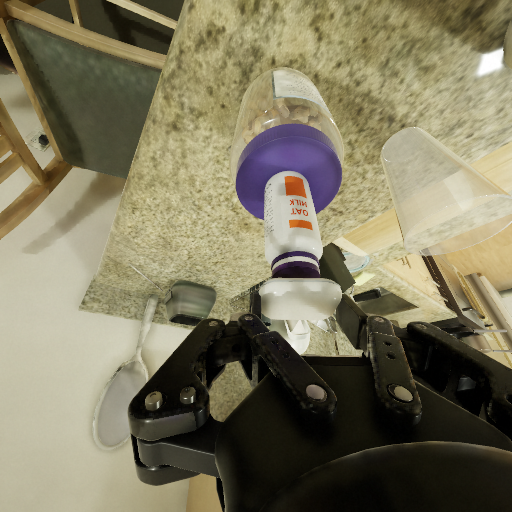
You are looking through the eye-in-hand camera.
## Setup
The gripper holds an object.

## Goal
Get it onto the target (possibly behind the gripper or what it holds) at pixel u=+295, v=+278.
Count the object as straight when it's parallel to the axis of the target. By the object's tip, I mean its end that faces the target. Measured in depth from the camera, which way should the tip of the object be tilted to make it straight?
Toward the camera

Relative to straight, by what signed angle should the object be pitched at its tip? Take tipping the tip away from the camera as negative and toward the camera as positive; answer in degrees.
+8°
